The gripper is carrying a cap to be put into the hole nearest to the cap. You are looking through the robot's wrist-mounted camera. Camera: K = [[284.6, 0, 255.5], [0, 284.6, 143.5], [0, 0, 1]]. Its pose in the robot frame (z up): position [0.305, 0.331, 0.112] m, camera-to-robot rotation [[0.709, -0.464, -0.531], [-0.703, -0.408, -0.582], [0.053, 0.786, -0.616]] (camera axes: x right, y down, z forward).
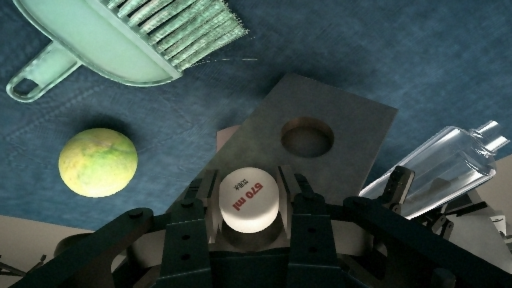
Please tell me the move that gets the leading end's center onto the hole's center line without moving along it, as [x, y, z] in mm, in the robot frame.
[0.3, -0.3, 6.0]
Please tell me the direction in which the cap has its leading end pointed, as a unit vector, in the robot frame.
[-0.66, -0.75, 0.00]
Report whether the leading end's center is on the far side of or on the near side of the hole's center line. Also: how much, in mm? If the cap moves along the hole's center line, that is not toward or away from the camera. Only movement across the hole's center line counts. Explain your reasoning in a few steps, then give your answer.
Leading end at (249, 206), hole at (251, 218)
Gap along the axis ≈ 2.7 mm
Pushed straight in, it lands at (250, 208)
Its miss has a component of 9.9 px to the far side
Scale that way ≈ 1.64 px/mm
Offset = 9.9 / 1.64 = 6.0 mm
Final answer: 6.0 mm to the far side
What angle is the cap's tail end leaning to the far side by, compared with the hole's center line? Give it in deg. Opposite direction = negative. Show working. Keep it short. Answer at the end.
If it were straight, the cap would be seen about 26° from end-on
It's seen about 26° from end-on
Its tail end leans 26 - 26 = 0°
Final answer: 0
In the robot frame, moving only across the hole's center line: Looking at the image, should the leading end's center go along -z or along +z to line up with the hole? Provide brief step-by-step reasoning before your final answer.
Move right ≈ -0.3 mm, along [0.74, -0.66, -0.11]
Move to the far side ≈ -6.0 mm, along [-0.08, 0.07, -0.99]
z: -0.3 × -0.11 + -6.0 × -0.99 = 6.0 mm
Final answer: +z
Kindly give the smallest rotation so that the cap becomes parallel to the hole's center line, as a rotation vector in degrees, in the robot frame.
[0, 0, 0]
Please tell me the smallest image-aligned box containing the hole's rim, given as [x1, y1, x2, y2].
[218, 189, 283, 250]
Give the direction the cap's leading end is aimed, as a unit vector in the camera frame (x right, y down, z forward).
[0.05, 0.61, 0.79]
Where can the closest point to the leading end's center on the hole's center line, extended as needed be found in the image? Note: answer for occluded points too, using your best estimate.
(251, 216)
